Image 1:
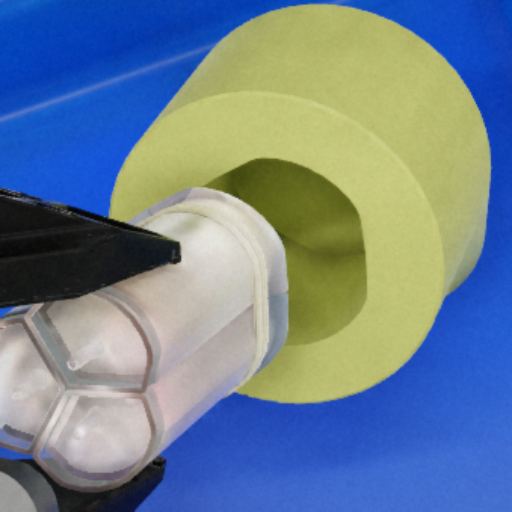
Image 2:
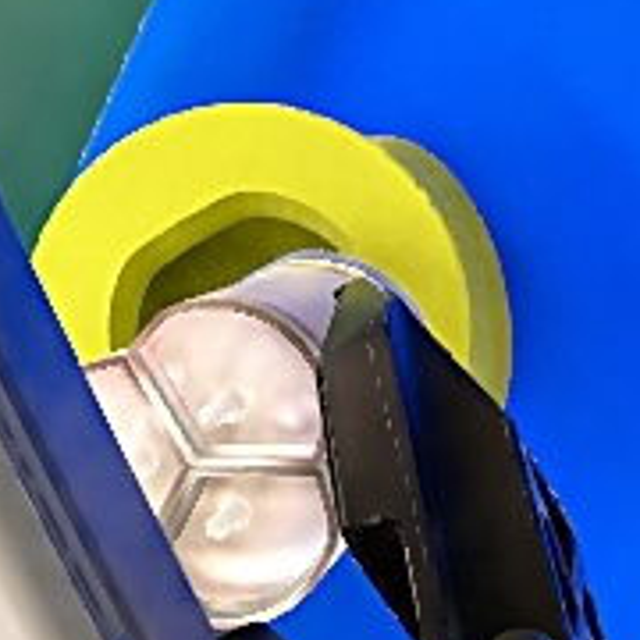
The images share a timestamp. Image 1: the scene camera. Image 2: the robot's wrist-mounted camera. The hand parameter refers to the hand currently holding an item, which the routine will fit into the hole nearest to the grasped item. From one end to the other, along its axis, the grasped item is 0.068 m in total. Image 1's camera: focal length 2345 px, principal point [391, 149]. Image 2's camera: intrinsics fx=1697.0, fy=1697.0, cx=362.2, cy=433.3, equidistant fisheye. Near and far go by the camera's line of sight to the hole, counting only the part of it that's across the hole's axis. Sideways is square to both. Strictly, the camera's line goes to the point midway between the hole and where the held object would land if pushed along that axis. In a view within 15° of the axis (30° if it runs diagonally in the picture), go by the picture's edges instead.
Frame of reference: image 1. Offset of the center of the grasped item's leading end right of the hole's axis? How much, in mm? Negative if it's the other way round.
-8.3
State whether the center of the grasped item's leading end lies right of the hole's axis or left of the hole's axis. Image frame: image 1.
left
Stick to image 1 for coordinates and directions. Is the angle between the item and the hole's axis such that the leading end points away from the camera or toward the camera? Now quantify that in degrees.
9.9° away
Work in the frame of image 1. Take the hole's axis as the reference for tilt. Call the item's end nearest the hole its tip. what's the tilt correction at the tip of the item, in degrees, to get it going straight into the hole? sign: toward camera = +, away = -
+9.9°
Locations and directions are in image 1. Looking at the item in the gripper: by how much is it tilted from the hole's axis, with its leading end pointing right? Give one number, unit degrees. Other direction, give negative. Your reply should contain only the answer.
7.7
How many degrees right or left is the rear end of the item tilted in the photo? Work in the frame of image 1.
7.7° left.
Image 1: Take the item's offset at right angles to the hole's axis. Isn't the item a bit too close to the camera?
No
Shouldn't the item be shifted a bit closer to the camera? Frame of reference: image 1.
Yes
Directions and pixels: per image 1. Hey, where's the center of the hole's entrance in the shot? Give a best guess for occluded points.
[272, 253]
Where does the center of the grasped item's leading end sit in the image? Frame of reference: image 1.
[198, 287]
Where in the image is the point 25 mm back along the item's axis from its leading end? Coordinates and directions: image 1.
[151, 323]
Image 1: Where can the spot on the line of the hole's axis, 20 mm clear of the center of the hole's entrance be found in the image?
[242, 303]
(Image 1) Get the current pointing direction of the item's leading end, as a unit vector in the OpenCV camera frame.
[0.26, -0.20, 0.95]
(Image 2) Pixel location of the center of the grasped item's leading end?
[307, 388]
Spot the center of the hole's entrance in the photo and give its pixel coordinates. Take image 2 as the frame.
[244, 326]
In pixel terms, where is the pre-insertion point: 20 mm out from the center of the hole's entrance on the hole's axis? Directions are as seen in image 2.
[237, 321]
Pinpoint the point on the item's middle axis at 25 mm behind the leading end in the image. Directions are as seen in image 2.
[270, 413]
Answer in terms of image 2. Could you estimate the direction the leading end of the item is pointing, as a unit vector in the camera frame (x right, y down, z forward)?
[0.16, -0.15, 0.98]
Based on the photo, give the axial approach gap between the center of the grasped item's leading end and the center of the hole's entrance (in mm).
8.5
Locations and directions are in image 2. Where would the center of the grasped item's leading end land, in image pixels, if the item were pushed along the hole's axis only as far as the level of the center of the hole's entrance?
[308, 388]
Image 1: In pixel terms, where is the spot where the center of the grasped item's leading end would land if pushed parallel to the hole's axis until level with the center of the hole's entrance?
[212, 266]
